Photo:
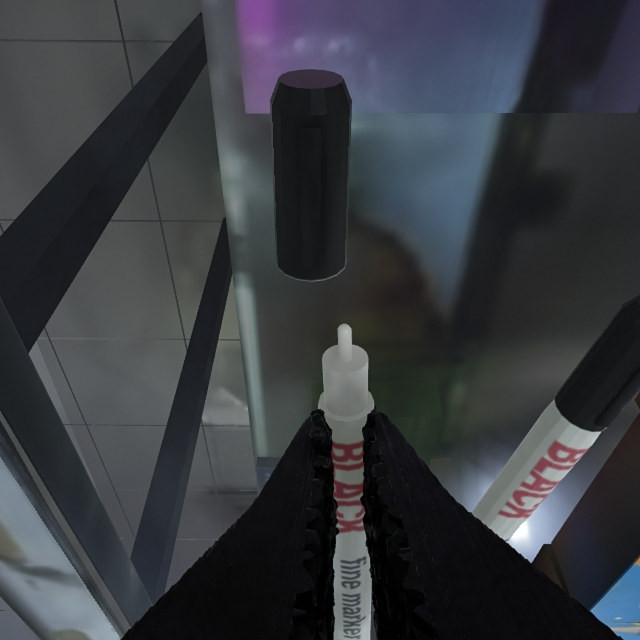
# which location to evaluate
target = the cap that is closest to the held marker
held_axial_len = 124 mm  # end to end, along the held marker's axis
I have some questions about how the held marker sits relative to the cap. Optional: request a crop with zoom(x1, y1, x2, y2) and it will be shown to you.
zoom(220, 240, 470, 490)
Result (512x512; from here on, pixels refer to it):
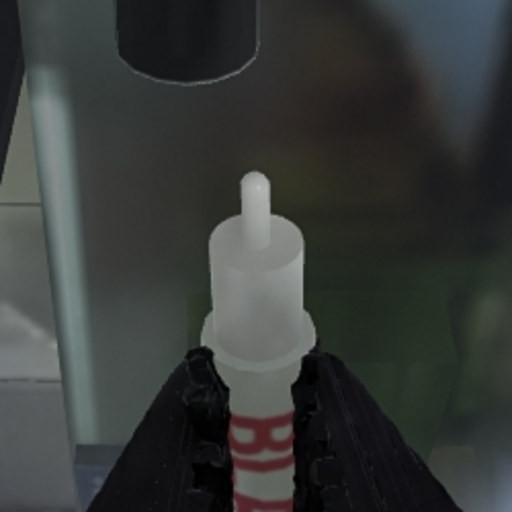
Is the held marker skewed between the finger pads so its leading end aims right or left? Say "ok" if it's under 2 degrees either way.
ok
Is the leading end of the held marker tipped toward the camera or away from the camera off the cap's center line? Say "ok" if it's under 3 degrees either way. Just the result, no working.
Away
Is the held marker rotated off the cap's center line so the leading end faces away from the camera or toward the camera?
Away
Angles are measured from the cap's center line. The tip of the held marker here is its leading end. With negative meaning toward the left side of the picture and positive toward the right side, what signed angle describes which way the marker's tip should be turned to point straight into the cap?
+3°
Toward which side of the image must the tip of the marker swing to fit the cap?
Right
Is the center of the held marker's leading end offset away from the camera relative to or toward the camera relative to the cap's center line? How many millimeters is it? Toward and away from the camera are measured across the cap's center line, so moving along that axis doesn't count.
Toward, 3.3 mm
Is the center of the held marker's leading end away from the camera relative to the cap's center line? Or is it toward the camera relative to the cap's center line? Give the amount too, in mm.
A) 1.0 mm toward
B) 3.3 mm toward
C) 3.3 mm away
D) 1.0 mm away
B
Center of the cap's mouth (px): (187, 45)
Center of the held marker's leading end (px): (254, 174)
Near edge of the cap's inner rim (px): (184, 81)
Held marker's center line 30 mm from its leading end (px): (261, 440)
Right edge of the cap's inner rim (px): (248, 46)
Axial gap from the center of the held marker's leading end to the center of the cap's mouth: 9.3 mm
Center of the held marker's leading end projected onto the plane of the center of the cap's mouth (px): (259, 73)
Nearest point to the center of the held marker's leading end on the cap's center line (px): (187, 144)
